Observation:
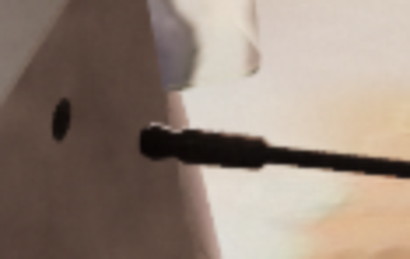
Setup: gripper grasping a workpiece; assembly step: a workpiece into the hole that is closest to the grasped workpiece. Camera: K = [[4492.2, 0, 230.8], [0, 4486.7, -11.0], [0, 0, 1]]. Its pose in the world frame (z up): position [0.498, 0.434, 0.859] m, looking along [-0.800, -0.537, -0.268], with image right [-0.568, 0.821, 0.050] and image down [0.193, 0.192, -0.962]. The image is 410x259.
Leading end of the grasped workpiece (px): (140, 140)
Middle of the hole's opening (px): (61, 120)
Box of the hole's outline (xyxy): [52, 98, 70, 142]
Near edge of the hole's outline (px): (52, 118)
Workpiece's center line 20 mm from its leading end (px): (320, 160)
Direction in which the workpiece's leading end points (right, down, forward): [-0.93, -0.09, 0.36]
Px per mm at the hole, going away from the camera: 3.8
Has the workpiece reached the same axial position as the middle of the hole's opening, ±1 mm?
No
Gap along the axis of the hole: 6 mm
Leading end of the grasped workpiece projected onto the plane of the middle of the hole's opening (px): (86, 131)
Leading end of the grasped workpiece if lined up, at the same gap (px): (116, 129)
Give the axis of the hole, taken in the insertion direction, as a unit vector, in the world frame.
[0.20, -0.98, 0.00]
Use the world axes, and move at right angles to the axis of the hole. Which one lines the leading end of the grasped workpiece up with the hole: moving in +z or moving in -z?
+z
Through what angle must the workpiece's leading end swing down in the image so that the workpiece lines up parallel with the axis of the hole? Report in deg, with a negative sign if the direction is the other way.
-3
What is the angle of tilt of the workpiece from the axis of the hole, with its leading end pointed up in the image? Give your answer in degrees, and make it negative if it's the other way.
-3
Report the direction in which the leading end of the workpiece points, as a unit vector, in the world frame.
[0.23, -0.97, -0.06]
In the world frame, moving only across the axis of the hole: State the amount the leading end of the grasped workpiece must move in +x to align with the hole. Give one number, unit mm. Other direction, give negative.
6
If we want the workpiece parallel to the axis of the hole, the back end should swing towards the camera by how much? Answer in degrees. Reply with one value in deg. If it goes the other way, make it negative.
0
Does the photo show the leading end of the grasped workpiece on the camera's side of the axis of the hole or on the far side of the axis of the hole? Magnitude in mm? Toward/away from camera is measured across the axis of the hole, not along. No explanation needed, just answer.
Far side, 7 mm
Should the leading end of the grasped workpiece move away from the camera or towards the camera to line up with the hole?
Towards
